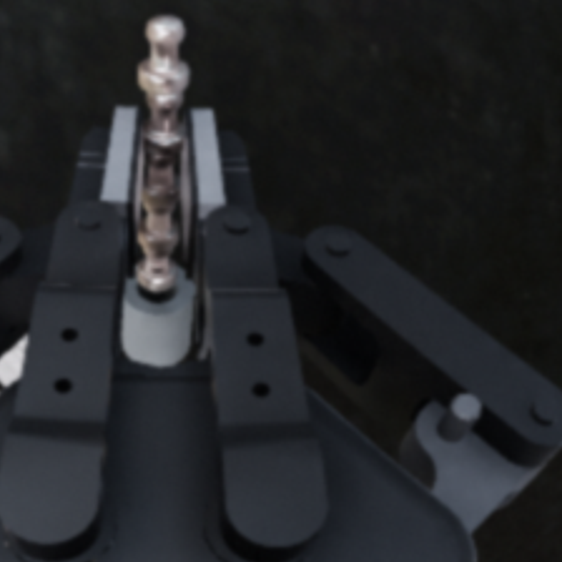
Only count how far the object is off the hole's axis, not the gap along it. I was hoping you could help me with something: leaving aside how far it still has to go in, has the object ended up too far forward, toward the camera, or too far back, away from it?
forward
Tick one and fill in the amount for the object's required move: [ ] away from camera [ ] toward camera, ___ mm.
Away from camera, 1.7 mm
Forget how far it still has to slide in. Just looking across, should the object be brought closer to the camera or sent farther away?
farther away
